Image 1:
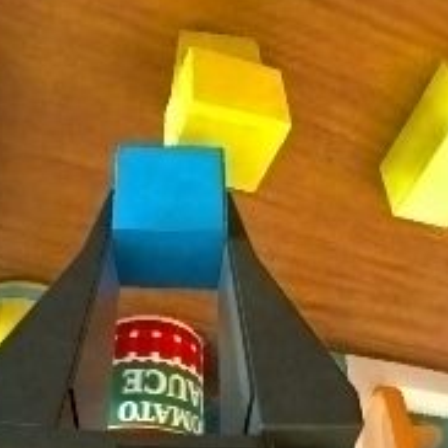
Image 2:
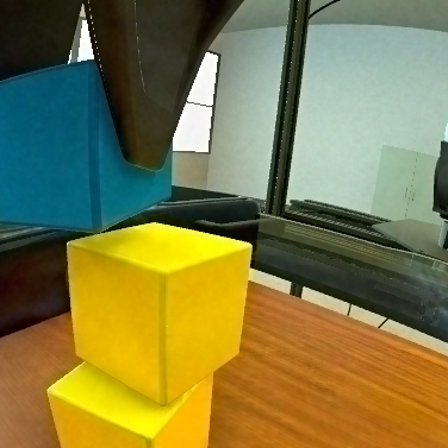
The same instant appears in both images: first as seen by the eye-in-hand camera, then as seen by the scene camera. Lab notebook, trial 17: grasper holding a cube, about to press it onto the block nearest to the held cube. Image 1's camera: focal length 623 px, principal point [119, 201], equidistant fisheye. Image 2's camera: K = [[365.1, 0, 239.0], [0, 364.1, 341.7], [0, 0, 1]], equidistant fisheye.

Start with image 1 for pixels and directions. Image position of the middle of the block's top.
[225, 149]
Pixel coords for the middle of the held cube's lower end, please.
[170, 177]
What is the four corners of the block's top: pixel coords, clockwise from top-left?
[190, 98], [293, 125], [255, 194], [161, 172]
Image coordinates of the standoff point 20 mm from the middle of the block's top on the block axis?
[228, 198]
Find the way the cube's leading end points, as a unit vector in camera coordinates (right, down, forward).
[0.08, -0.79, 0.61]
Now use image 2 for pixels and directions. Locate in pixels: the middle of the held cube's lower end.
[83, 208]
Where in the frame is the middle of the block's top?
[158, 240]
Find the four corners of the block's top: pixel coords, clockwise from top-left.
[62, 241], [154, 221], [254, 243], [166, 271]
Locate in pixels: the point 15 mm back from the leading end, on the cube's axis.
[80, 140]
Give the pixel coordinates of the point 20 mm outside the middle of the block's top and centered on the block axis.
[163, 147]
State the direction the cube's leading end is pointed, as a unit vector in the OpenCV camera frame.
[-0.08, 0.82, 0.57]
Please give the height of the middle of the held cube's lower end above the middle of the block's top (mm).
6.7
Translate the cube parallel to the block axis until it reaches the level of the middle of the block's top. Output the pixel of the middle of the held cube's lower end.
[84, 238]
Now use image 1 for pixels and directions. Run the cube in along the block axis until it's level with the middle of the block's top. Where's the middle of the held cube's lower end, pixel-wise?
[171, 162]
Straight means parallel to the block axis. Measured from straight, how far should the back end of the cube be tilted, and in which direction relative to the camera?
6°, toward the camera
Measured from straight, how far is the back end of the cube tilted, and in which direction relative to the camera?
6°, away from the camera
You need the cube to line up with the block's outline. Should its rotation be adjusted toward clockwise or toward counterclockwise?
It should be adjusted toward clockwise.
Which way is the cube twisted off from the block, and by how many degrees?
Counterclockwise, 15°
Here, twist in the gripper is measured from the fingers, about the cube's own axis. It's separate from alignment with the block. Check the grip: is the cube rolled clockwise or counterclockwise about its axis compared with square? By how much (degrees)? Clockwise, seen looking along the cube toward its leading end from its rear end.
1 degree clockwise
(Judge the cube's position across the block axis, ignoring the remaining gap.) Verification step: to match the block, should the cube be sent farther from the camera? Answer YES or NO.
NO
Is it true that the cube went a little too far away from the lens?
Yes
